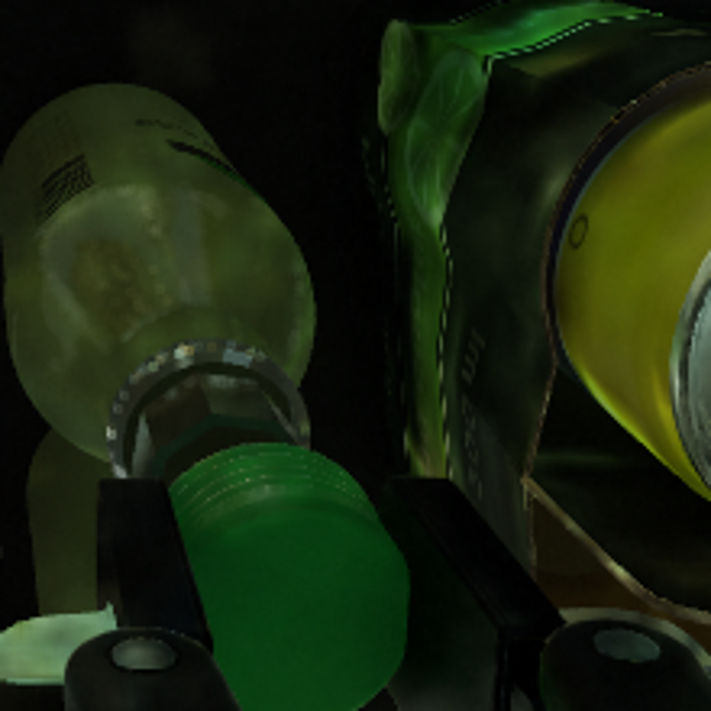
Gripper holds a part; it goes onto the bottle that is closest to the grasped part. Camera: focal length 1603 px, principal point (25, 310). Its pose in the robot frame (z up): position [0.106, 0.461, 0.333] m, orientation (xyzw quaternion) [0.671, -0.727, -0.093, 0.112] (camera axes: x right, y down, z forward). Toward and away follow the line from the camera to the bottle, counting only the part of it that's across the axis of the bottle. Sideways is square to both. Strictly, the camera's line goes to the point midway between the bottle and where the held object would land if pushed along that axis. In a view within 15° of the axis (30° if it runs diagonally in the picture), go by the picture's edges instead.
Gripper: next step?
Swing the part's rear end 2° further from the camera, pivoting on its leading end. Move the part 1.7 mm nearer to the camera. Then slide it straight on.

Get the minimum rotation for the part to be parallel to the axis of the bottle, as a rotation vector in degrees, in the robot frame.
[0, -2, 0]

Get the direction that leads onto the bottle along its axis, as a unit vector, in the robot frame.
[0.00, 0.00, -1.00]

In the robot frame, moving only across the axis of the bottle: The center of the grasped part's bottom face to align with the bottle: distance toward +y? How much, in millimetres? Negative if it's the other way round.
1.0

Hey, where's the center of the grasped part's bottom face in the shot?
(258, 549)

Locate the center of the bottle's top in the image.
(230, 494)

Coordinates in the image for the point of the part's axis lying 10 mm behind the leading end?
(275, 587)

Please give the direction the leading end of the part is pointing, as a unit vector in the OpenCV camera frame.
[-0.04, -0.24, 0.97]

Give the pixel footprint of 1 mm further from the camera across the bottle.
7.9

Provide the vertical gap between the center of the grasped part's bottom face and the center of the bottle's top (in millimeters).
12.1

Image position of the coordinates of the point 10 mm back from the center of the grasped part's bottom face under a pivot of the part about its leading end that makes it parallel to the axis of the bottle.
(275, 590)

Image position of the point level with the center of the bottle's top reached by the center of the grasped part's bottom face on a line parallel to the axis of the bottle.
(239, 505)
